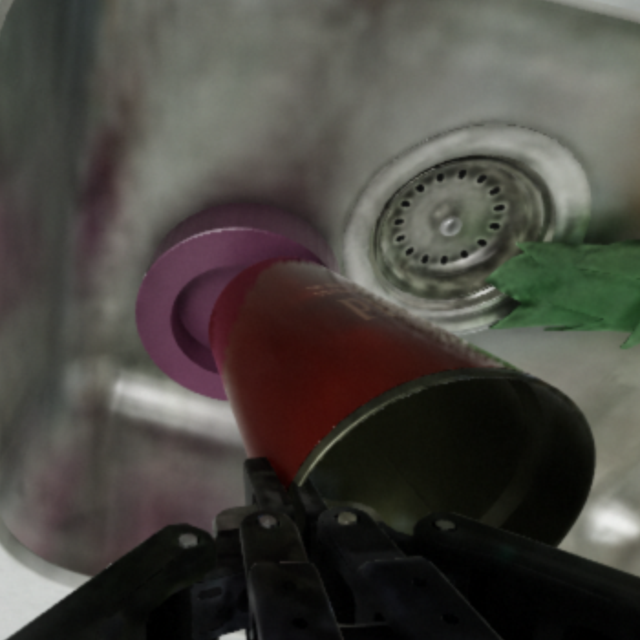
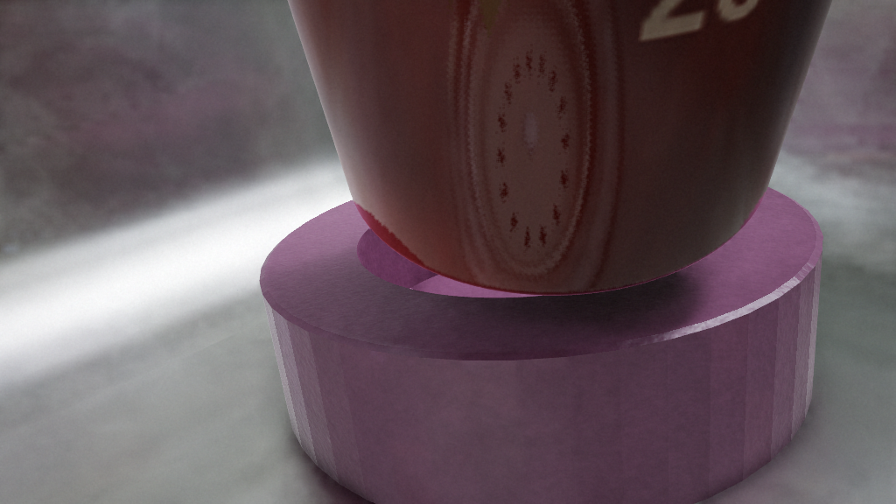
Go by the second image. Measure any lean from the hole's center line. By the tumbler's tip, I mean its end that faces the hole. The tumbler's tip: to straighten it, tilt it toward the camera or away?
Toward, by 22°.
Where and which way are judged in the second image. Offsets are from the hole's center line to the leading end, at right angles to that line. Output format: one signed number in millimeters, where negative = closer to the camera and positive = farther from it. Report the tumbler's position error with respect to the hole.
-25.7
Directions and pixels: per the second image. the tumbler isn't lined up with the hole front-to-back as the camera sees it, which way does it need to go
back, away from the camera
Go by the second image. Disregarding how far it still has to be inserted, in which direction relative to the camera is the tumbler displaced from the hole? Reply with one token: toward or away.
toward
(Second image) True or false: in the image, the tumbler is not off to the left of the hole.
True
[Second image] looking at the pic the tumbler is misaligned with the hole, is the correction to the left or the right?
to the left
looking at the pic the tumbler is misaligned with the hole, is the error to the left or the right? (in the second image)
to the right
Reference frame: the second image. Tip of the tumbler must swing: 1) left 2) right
2
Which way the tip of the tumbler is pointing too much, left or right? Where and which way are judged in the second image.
It points too much to the left.
